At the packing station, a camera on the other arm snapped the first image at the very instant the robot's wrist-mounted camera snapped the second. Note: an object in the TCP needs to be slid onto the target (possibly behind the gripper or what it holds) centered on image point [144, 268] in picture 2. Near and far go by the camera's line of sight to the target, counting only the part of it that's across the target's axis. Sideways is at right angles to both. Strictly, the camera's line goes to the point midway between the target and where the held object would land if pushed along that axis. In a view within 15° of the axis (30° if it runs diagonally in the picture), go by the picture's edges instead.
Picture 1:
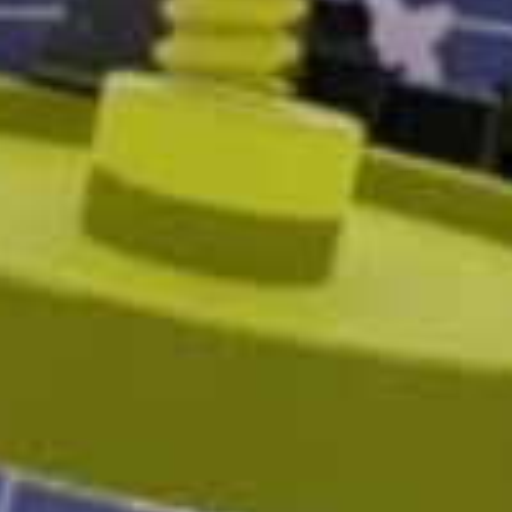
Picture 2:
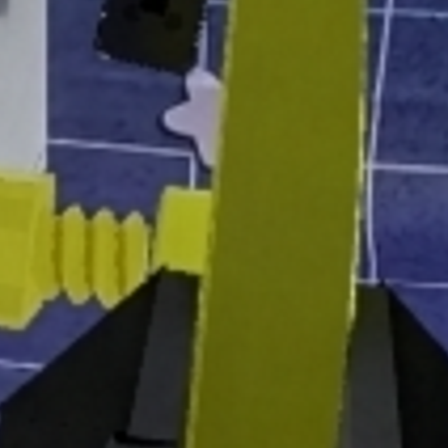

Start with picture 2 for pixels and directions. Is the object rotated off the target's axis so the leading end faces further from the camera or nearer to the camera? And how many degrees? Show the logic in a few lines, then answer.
If it were straight, the object would be seen about 88° from end-on
It's seen about 86° from end-on
Its rear end leans 88 - 86 = 2° nearer to the camera, so its leading end points further from the camera
Final answer: 2 degrees further
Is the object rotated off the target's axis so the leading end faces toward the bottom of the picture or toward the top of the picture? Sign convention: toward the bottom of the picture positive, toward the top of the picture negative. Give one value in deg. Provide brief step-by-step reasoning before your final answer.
Leading end at [156, 277]
30 mm back along its center line: [292, 288]
If it were straight, that would be at [291, 290]
The difference has a component of 1.8 px toward the top of the picture
At about 4.43 px/mm, that's 1.8 / 4.43 = 0.4 mm
Its rear end leans asin(0.4 / 30) = 1° that way, so its leading end points toward the bottom of the picture
Final answer: 1
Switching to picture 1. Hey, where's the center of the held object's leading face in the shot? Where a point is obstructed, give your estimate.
[235, 99]
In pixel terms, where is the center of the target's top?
[227, 80]
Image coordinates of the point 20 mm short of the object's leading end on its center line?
[210, 225]
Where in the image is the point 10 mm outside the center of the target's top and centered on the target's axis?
[216, 143]
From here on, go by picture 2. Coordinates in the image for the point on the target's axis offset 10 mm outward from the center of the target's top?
[189, 273]
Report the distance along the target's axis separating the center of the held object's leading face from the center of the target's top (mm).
2.8
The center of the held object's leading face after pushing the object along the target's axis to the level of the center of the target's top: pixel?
[143, 276]
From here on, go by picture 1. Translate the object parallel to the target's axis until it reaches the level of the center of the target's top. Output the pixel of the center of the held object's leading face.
[238, 81]
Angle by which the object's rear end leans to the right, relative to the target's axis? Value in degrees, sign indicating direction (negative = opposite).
-2
